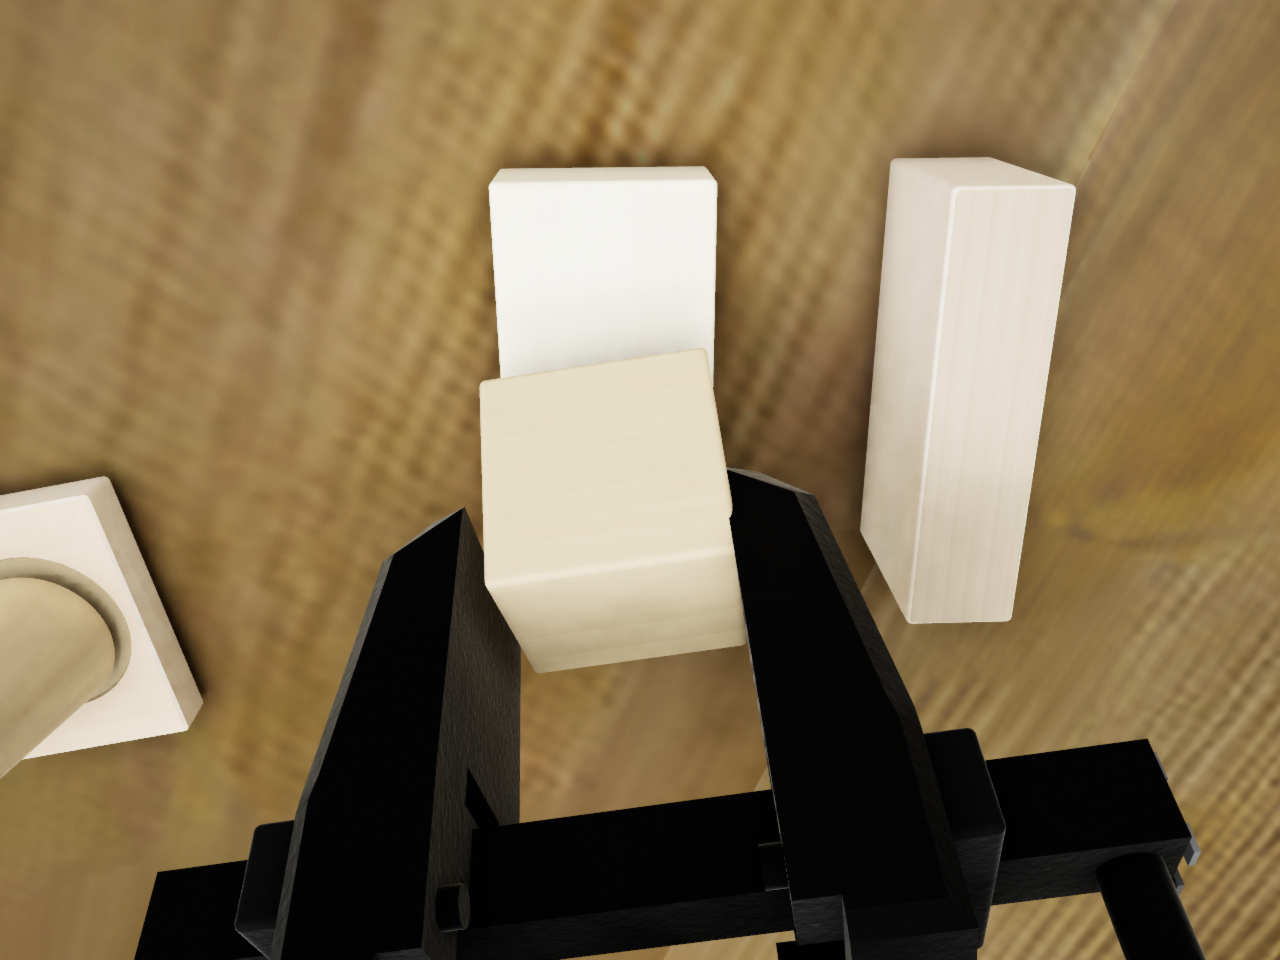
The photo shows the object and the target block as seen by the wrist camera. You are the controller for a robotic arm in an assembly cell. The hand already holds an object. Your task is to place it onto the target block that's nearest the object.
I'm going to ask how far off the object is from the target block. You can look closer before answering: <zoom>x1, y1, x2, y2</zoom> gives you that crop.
<zoom>300, 90, 1010, 800</zoom>
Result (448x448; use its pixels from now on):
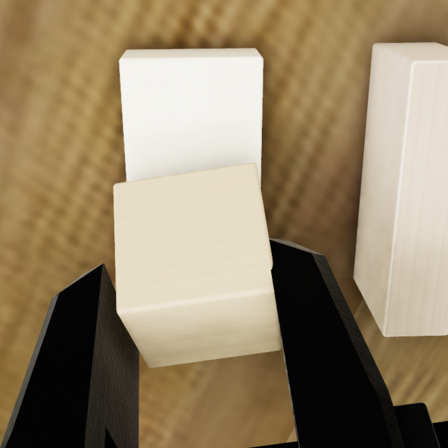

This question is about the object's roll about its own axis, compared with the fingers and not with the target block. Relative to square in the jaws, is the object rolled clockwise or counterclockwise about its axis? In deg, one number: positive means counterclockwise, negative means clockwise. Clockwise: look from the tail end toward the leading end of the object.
-1

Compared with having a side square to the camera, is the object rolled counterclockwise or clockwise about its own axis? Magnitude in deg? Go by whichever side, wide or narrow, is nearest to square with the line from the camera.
5 degrees counterclockwise

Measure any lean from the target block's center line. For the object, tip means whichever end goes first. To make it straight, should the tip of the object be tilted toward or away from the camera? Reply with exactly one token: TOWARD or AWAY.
AWAY

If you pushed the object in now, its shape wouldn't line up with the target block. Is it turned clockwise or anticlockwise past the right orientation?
It's turned anticlockwise past it.

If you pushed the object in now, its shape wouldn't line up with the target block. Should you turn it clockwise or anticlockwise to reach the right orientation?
Turn it clockwise.

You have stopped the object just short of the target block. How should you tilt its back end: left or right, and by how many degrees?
Left, 4°

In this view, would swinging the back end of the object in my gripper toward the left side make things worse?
No

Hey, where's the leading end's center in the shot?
[194, 211]

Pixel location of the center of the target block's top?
[194, 195]

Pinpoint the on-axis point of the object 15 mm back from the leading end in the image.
[200, 273]

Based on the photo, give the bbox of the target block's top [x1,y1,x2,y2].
[117, 55, 264, 314]

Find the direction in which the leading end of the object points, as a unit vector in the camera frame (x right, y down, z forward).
[-0.10, -0.85, 0.51]

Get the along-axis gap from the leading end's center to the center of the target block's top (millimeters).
10.4

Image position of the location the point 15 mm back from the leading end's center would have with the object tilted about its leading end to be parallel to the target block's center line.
[194, 238]

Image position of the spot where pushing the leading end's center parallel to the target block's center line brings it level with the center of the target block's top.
[193, 195]

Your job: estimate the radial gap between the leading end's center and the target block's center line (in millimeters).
0.1
